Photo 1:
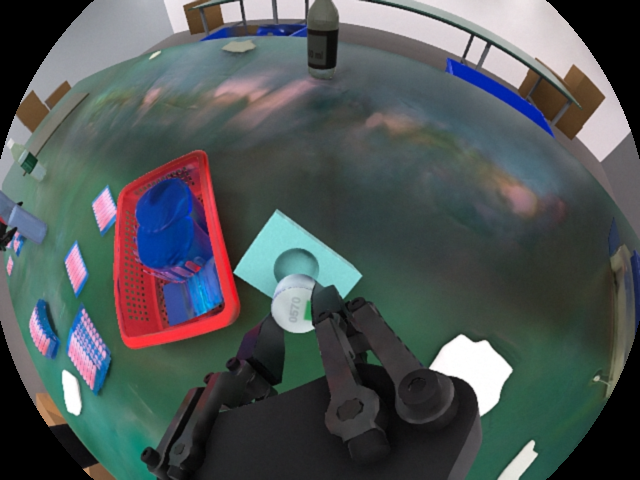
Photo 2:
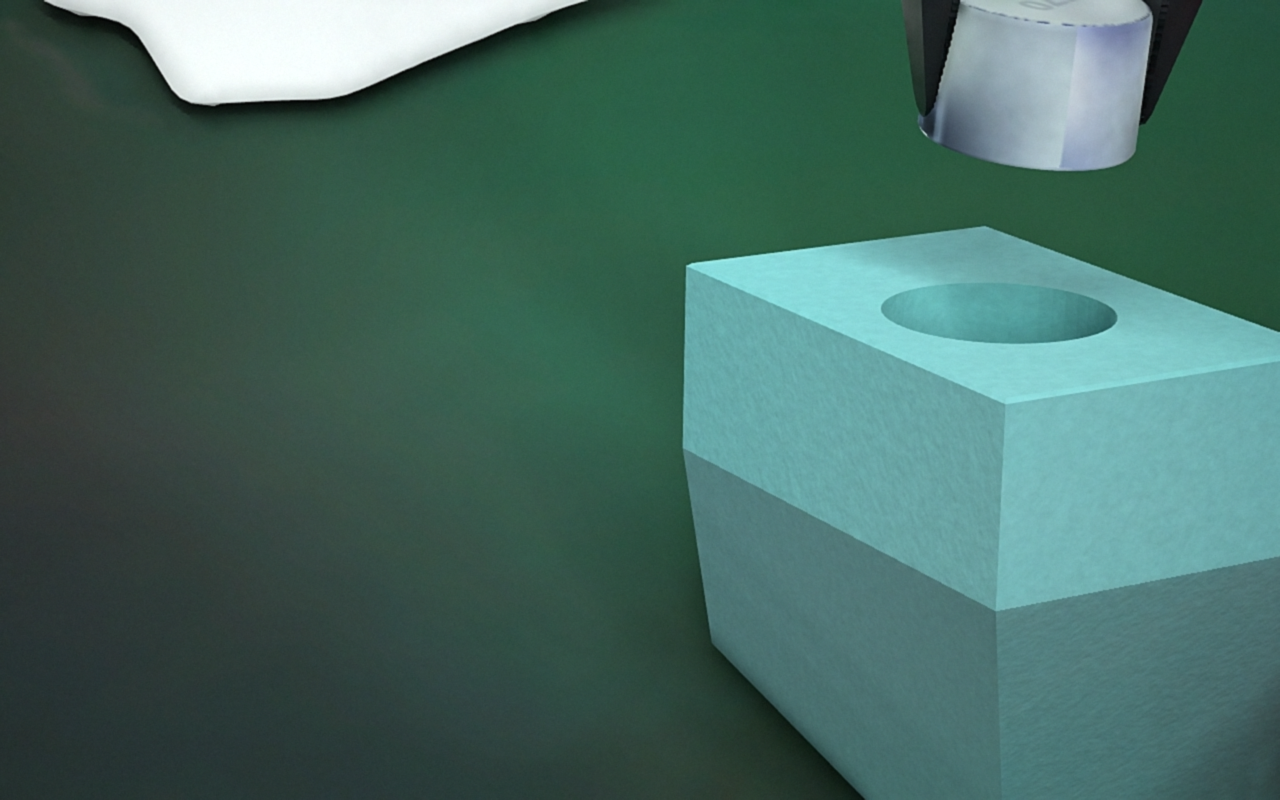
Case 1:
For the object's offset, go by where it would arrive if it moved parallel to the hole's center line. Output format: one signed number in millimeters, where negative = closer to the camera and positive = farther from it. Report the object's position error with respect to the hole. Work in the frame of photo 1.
9.3
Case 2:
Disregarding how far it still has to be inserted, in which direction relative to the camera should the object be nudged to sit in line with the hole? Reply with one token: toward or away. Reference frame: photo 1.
toward
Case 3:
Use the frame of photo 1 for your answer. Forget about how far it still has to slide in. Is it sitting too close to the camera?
No
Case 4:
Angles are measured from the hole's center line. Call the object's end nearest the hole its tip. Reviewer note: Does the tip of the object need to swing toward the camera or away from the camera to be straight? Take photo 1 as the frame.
The tip needs to swing 3° toward the camera.
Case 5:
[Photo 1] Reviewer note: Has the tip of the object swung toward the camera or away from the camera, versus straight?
The tip has swung 3° away from the camera.
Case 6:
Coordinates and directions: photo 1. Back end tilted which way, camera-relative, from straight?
Toward the camera.
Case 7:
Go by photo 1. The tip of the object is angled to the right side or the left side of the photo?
It is angled to the right side.
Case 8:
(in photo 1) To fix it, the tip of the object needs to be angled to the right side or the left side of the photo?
It needs to be angled to the left side.
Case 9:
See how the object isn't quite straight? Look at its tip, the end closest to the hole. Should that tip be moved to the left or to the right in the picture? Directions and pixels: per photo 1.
Left
